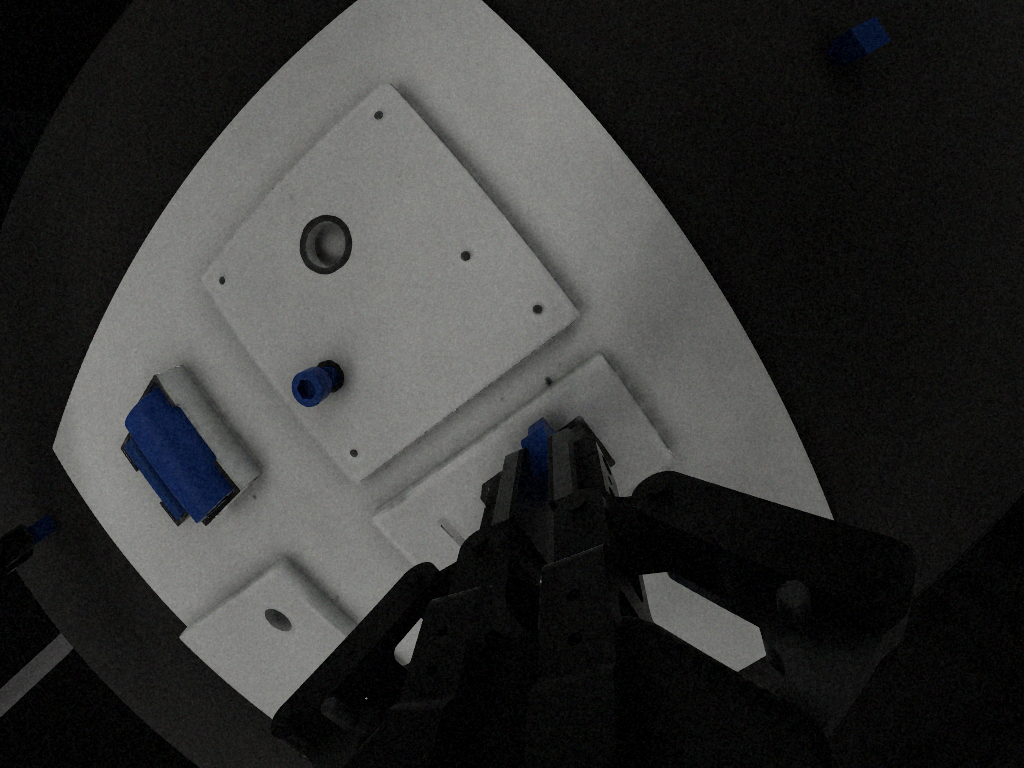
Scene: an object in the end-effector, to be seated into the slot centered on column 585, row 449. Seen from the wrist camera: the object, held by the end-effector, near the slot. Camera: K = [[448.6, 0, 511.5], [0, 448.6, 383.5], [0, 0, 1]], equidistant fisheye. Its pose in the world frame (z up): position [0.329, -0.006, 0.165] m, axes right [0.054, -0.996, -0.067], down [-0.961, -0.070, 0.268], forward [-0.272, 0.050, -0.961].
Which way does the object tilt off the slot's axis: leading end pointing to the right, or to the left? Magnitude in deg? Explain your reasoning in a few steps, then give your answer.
Leading end at (551, 440)
10 mm back along its center line: (552, 455)
If it were straight, that would be at (552, 451)
The difference has a component of 0.8 px to the left
At about 2.99 px/mm, that's 0.8 / 2.99 = 0.3 mm
Its back end leans asin(0.3 / 10) = 2° that way, so its leading end points to the right
Answer: Right, 2 deg

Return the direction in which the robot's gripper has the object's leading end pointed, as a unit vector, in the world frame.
[0.12, 0.00, -0.99]

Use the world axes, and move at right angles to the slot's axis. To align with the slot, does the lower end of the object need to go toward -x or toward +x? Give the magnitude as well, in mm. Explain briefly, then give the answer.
Move to the right ≈ 11.8 mm, along [0.22, -0.98, 0.00]
Move away from the viewer ≈ 6.5 mm, along [-0.98, -0.22, 0.00]
x: 11.8 × 0.22 + 6.5 × -0.98 = -3.8 mm
Answer: -x, 3.8 mm

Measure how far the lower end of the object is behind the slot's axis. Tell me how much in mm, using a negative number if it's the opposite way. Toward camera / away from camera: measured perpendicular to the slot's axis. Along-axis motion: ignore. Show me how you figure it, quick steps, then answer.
Leading end at (551, 440), slot at (585, 449)
Gap along the axis ≈ 3.1 mm
Pushed straight in, it lands at (551, 437)
Its miss has a component of 16.4 px toward the viewer
Scale that way ≈ 2.52 px/mm
Offset = 16.4 / 2.52 = 6.5 mm
Answer: -6.5

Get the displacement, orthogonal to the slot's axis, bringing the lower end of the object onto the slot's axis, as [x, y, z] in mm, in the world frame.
[-3.8, -12.9, 0.0]

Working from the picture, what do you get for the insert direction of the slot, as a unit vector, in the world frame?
[0.00, 0.00, -1.00]

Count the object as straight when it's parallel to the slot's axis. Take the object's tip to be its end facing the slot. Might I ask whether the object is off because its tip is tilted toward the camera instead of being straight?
Yes

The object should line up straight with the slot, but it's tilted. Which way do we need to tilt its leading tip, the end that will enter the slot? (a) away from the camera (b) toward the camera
a
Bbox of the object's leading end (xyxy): [528, 416, 574, 462]
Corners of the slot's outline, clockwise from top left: (562, 435), (579, 423), (608, 462), (592, 473)
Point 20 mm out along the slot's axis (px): (591, 473)
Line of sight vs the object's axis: 29 deg
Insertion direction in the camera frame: [0.07, -0.27, 0.96]
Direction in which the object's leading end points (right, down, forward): [0.07, -0.38, 0.92]
